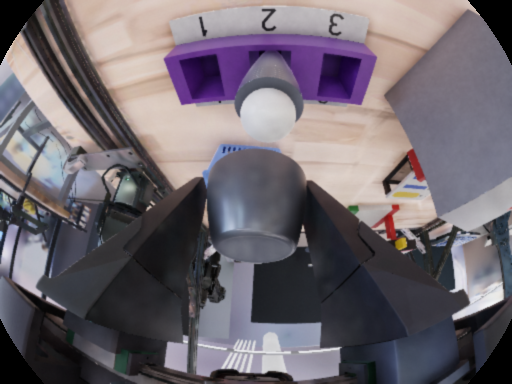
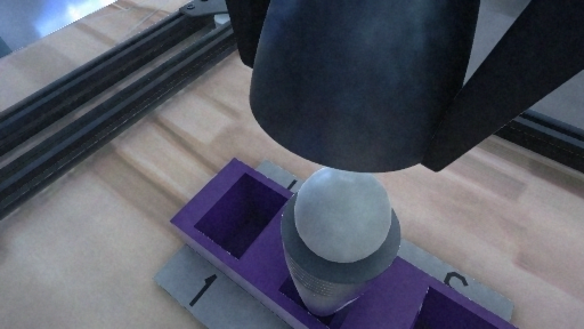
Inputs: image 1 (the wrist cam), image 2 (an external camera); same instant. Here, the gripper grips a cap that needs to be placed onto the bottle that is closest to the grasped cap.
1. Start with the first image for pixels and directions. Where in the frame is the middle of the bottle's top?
[267, 134]
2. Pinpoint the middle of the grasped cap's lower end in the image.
[257, 186]
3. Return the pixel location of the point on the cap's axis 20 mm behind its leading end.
[255, 225]
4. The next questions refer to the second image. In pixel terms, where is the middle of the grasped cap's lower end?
[346, 102]
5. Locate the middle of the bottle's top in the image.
[347, 186]
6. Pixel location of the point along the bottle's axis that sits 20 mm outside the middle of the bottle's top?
[355, 145]
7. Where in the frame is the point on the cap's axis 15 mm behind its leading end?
[363, 40]
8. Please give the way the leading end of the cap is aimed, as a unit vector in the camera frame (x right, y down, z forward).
[-0.11, 0.69, 0.71]
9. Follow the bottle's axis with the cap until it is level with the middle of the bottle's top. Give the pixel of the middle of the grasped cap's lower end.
[334, 180]
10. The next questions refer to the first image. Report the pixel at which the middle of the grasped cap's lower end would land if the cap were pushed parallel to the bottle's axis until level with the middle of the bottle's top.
[260, 134]
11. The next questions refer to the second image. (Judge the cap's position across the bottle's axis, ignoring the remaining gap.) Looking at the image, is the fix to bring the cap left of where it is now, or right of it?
The fix is to bring it right.
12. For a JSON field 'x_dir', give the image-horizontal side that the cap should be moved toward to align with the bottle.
right
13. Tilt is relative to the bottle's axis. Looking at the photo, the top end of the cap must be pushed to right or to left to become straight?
left
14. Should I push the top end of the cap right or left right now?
Left
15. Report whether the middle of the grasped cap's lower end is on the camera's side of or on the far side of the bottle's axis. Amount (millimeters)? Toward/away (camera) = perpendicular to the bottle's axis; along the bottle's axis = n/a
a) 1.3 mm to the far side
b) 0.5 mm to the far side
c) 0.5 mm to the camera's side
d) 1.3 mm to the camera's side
a
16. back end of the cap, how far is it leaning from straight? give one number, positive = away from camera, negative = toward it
+9.4°
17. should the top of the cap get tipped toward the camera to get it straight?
yes
